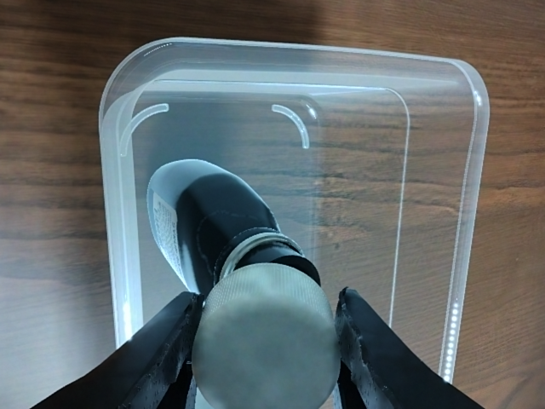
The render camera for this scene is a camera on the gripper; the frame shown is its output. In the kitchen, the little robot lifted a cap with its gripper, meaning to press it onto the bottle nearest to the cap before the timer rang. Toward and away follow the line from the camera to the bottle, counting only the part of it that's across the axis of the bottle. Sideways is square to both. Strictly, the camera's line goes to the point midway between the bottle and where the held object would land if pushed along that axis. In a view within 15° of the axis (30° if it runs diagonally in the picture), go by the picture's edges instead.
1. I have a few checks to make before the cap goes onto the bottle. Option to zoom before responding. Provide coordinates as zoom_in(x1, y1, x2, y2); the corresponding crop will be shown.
zoom_in(50, 69, 390, 409)
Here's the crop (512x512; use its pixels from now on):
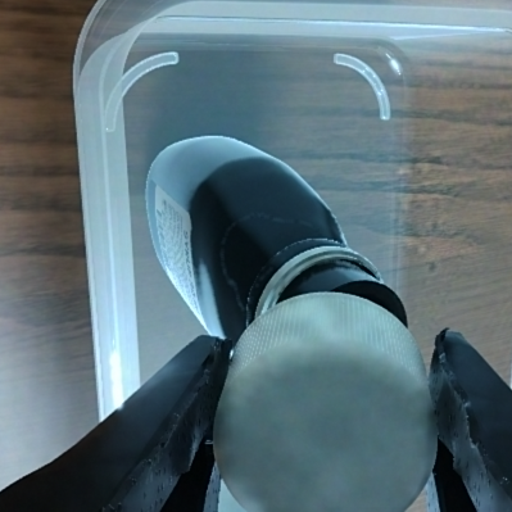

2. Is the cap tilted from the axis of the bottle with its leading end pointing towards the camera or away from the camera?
away

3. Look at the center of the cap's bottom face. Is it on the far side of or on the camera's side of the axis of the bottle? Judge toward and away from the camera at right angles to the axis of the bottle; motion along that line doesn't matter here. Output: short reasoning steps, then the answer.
Leading end at [327, 384], bottle at [354, 343]
Gap along the axis ≈ 18.0 mm
Pushed straight on, it lands at [280, 335]
Its miss has a component of 59.9 px towards the camera
Scale that way ≈ 4.49 px/mm
Offset = 59.9 / 4.49 = 13.3 mm
Final answer: camera's side

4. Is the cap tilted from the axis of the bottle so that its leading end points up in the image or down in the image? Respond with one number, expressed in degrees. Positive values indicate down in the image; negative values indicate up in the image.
-19

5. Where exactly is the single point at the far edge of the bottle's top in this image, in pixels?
[389, 378]

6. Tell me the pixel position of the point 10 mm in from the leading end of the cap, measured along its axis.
[325, 422]

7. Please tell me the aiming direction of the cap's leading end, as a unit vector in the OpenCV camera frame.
[0.00, -0.23, 0.97]

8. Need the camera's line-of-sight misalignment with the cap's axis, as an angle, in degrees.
29
